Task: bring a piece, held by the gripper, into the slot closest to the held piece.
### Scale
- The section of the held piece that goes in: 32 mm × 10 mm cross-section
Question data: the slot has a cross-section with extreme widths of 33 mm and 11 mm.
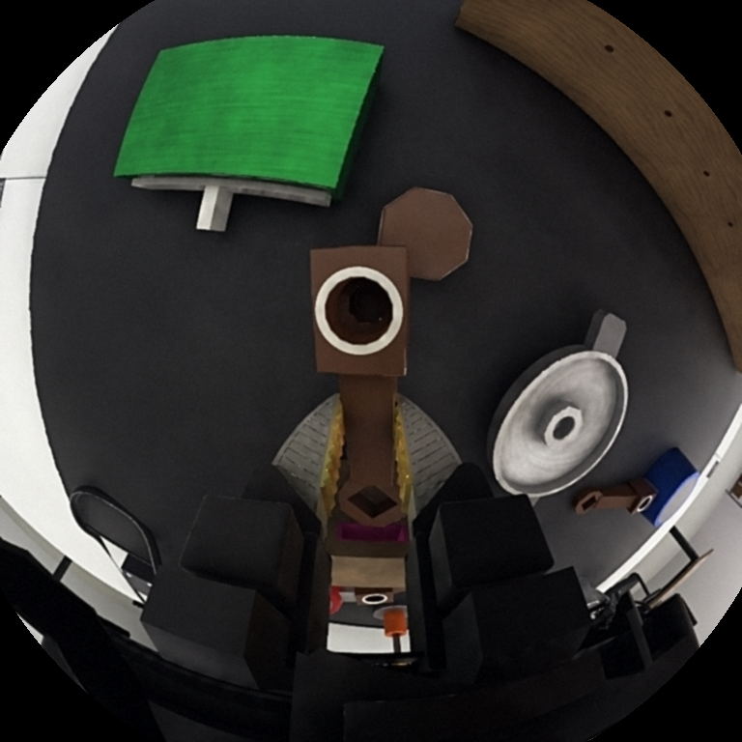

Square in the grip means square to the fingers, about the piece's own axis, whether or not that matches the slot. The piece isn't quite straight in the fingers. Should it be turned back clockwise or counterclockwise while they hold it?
It should be turned back counterclockwise, 9 degrees.
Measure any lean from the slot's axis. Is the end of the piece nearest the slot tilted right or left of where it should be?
right
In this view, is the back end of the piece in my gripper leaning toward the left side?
Yes
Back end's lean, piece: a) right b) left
b
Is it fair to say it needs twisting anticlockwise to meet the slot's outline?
Yes
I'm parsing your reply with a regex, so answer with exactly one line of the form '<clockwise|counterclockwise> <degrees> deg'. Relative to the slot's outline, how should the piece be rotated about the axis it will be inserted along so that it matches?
counterclockwise 11 deg
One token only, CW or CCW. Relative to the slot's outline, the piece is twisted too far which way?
CW
